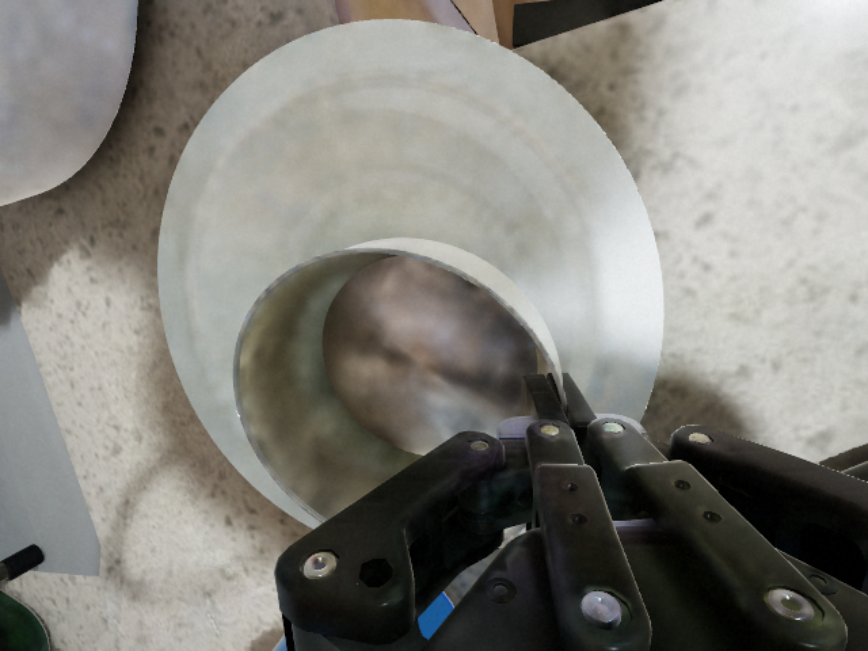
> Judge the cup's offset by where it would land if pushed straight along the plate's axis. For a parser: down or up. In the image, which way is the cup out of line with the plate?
down
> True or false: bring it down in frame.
False
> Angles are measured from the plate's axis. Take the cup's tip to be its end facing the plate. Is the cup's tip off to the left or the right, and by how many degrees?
The left, 3°
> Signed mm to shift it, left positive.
31.9 mm
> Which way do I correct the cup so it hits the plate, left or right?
left
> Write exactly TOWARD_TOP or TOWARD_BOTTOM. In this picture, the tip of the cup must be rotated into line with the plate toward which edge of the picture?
TOWARD_BOTTOM
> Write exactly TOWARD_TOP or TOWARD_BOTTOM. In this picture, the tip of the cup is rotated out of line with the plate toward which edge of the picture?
TOWARD_TOP
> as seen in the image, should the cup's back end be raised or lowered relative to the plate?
it should be raised.
